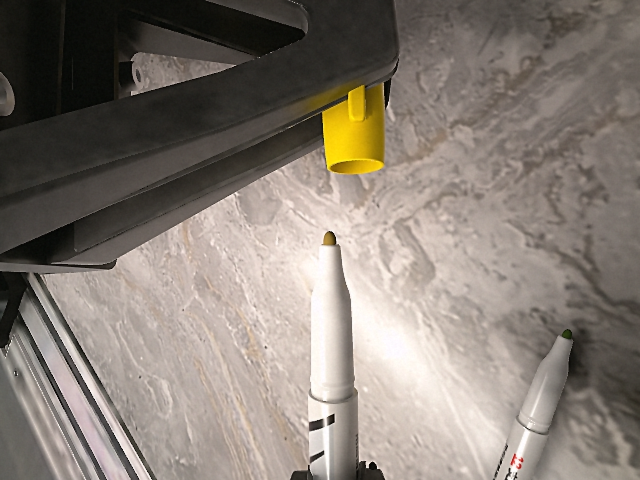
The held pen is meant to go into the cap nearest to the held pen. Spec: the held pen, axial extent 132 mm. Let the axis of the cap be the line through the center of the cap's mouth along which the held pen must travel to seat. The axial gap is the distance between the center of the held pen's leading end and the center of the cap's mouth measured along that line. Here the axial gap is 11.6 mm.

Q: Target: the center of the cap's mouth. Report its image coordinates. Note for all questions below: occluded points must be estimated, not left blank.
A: (355, 167)
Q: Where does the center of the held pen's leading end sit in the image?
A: (329, 230)
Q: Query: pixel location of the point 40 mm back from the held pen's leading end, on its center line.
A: (333, 427)
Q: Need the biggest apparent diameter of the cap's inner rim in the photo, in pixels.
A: 51 px
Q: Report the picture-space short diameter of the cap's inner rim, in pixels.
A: 13 px
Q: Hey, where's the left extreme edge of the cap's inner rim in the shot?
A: (330, 168)
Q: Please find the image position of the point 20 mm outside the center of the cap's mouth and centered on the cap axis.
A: (360, 273)
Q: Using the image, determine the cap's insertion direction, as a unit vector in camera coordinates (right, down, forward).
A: [-0.04, -0.99, 0.10]
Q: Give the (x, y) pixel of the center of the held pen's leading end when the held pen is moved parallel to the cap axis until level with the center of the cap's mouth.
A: (327, 172)
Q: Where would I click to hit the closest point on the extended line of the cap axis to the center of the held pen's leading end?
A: (358, 227)
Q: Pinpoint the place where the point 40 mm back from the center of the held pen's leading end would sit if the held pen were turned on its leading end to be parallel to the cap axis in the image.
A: (337, 446)
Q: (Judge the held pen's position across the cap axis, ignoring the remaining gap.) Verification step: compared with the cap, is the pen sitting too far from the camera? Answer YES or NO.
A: YES
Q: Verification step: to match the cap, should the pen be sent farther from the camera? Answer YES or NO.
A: NO
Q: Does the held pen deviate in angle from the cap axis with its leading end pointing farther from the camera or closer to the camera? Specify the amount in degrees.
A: closer, 11°
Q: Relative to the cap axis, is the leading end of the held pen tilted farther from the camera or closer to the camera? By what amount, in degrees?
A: closer, 11°
